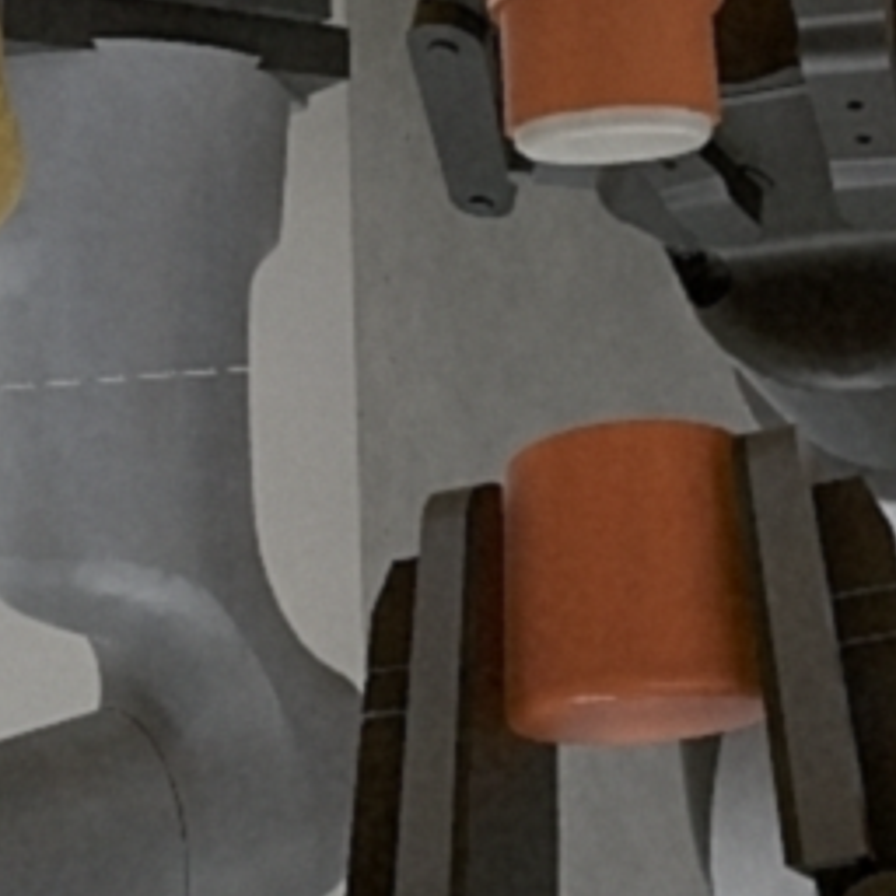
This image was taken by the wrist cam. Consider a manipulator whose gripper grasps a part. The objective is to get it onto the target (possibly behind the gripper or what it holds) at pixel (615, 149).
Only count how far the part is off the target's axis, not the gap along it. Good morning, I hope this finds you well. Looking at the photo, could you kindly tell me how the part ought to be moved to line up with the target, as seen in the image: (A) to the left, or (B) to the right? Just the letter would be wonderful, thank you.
B
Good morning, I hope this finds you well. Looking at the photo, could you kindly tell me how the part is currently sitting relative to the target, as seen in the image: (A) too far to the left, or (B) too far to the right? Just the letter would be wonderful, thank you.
A
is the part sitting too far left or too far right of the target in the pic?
too far left
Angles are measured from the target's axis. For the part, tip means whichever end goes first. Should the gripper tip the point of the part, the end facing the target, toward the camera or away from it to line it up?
Toward the camera
